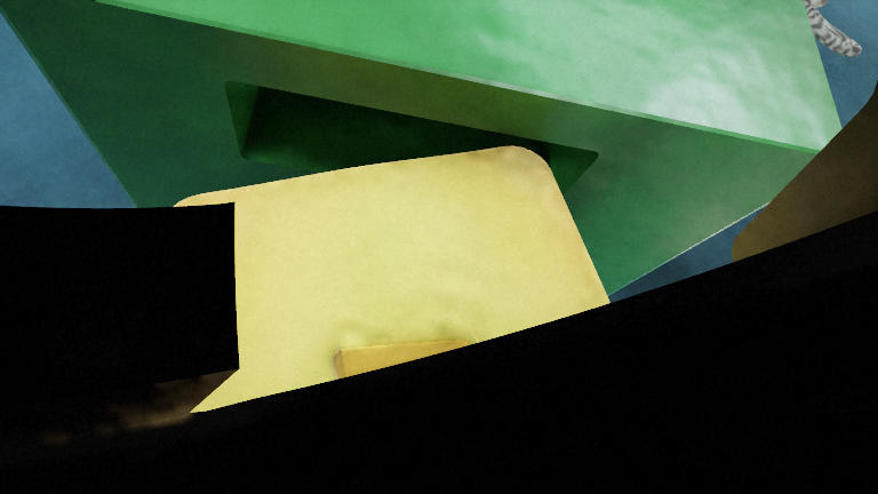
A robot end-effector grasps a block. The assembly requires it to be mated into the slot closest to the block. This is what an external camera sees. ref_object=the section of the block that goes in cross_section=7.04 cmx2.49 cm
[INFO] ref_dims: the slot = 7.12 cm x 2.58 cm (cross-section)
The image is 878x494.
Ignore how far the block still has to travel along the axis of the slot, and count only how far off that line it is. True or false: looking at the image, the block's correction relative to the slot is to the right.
True
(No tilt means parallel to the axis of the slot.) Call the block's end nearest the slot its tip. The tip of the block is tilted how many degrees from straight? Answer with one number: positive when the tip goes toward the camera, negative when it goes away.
-4°
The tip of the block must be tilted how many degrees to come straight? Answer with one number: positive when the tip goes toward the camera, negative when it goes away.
+4°
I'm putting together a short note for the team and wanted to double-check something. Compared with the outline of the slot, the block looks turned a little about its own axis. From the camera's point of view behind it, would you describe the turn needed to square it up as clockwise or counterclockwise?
Clockwise
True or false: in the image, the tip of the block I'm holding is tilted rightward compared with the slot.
False
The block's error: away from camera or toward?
Away from the camera.
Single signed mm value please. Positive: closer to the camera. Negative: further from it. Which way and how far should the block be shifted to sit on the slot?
2
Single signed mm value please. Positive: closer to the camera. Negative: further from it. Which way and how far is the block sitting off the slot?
-2
